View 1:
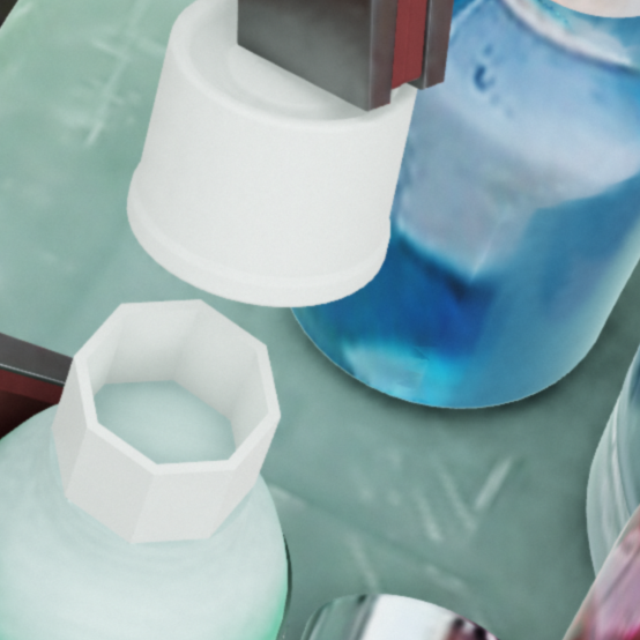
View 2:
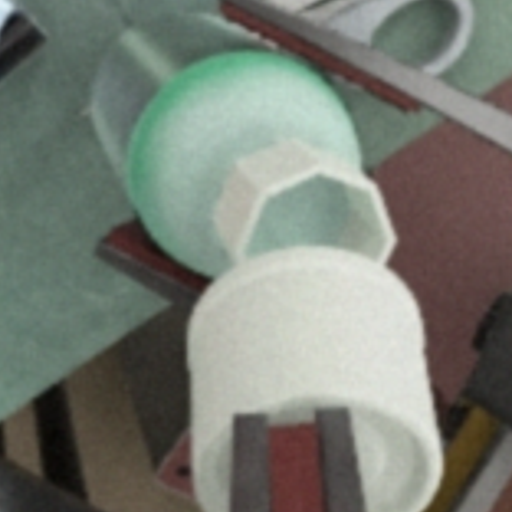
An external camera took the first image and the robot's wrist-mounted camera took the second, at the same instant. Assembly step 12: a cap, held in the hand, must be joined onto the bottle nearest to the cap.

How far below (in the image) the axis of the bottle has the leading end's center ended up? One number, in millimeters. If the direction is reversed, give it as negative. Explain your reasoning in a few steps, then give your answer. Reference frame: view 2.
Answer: Leading end at x=304, y=333, bottle at x=317, y=245
Gap along the axis ≈ 22.5 mm
Pushed straight on, it lands at x=261, y=274
Its miss has a component of 24.5 px down in the image
Scale that way ≈ 6.14 px/mm
Offset = 24.5 / 6.14 = 4.0 mm
Answer: 4.0
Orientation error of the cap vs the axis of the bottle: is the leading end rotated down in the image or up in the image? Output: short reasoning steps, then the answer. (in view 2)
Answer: Leading end at x=304, y=333
10 mm back along its center line: x=309, y=386
If it were straight, that would be at x=327, y=365
The difference has a component of 21.4 px down in the image
At about 7.12 px/mm, that's 21.4 / 7.12 = 3.0 mm
Its rear end leans asin(3.0 / 10) = 17° that way, so its leading end points up in the image
Answer: up
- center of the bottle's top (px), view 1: x=177, y=386
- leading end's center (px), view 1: x=254, y=234
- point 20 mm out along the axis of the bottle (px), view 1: x=207, y=299
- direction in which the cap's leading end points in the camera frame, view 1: [-0.17, 0.79, 0.60]
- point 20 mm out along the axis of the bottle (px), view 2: x=361, y=293
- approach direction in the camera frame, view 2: [-0.23, -0.42, 0.88]
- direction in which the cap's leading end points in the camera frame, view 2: [-0.02, -0.69, 0.73]
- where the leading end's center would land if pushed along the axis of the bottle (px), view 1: x=219, y=333
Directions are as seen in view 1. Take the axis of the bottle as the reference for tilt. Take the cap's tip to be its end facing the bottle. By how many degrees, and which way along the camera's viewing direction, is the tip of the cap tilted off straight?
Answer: 21° toward the camera
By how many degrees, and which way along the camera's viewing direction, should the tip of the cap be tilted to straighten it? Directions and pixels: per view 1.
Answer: 21° away from the camera
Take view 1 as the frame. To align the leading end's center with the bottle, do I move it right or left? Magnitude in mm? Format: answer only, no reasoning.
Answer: 2.8 mm left
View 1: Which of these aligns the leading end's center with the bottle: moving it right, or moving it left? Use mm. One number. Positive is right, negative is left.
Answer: -2.8
